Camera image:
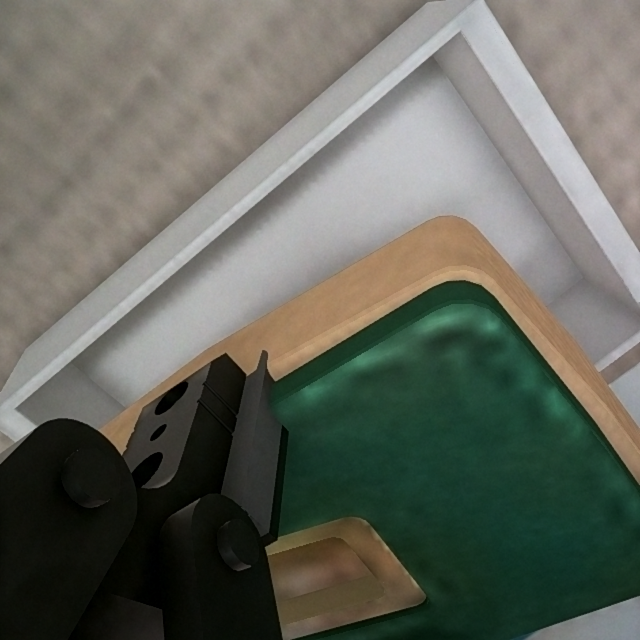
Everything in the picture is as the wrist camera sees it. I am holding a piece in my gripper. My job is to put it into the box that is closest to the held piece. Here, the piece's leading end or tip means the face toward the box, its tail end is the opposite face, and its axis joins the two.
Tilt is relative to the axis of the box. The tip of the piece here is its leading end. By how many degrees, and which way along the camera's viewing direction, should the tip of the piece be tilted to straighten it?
3° away from the camera
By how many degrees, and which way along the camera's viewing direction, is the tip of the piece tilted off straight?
3° toward the camera
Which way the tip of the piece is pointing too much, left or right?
It points too much to the right.
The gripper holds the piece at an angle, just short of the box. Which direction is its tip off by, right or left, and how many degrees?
Right, 14 degrees
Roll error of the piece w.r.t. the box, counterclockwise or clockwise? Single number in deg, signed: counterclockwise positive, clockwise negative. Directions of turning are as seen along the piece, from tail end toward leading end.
0
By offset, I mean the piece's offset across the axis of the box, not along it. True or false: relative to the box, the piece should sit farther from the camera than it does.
False
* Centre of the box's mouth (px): (347, 367)
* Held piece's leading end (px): (319, 464)
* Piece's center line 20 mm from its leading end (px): (311, 540)
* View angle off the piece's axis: 43°
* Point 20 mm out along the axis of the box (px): (365, 413)
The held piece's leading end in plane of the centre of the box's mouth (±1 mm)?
No
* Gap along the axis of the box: 21 mm
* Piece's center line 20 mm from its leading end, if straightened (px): (335, 530)
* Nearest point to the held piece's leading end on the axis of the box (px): (366, 416)
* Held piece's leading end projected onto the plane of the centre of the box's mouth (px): (307, 410)
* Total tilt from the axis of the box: 14°
